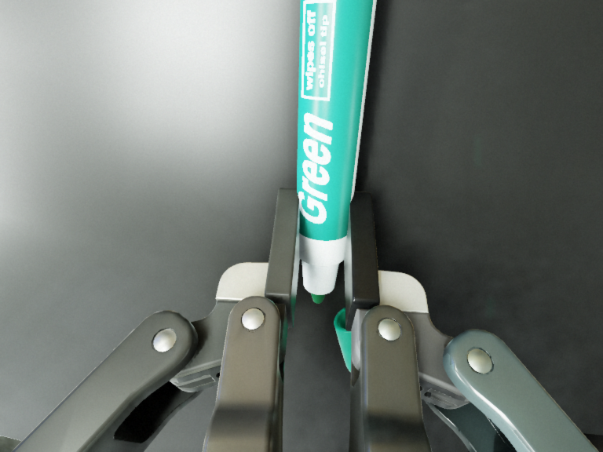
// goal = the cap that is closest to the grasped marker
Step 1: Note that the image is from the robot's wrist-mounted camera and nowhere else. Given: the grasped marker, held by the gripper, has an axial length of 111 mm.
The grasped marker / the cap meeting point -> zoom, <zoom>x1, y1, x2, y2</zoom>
<zoom>190, 180, 420, 410</zoom>
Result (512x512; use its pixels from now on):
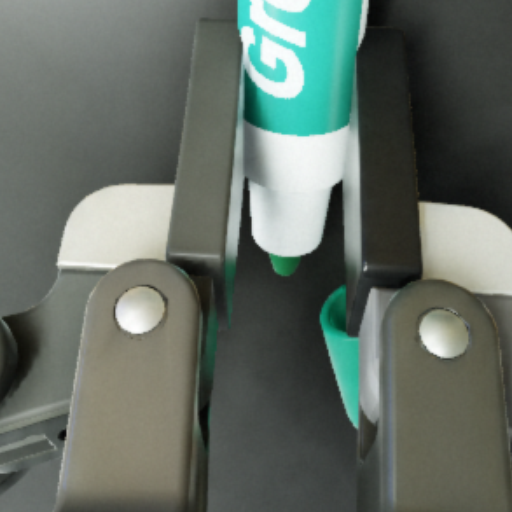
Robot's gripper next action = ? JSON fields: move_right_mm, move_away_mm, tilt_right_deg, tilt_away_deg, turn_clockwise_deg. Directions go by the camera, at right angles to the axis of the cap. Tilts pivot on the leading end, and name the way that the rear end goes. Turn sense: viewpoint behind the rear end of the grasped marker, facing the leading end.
{"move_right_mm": 10.0, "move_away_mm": 0.1, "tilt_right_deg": -22, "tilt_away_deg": 9, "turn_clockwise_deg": 0}
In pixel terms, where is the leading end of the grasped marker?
(284, 270)
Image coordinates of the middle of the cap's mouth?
(364, 305)
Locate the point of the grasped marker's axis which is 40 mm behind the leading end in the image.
(299, 47)
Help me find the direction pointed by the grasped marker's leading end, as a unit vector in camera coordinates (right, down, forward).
[-0.03, 0.89, 0.46]
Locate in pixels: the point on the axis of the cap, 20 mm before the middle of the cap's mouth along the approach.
(325, 211)
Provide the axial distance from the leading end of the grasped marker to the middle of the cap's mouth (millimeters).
13 mm
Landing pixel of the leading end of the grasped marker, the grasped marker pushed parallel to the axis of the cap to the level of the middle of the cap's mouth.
(310, 328)
